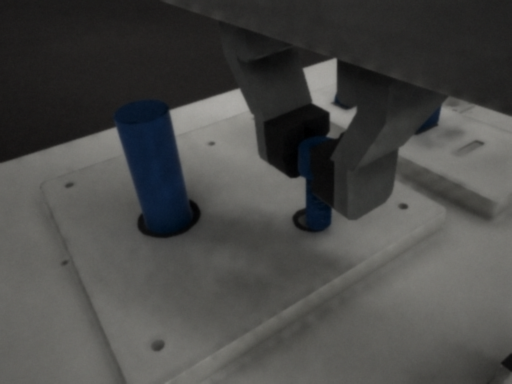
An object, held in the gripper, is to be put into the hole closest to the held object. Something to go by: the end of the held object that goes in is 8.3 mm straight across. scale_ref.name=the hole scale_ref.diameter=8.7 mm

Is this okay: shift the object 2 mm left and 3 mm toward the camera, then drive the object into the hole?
No. That move goes the wrong way. Shift the object 2 mm left and 3 mm away from the camera. Then guide it straight in.
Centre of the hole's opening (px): (311, 219)
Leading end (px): (318, 222)
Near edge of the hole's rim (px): (311, 228)
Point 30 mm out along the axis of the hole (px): (312, 140)
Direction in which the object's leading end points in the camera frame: [0.07, 0.81, 0.58]
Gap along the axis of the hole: 1 mm
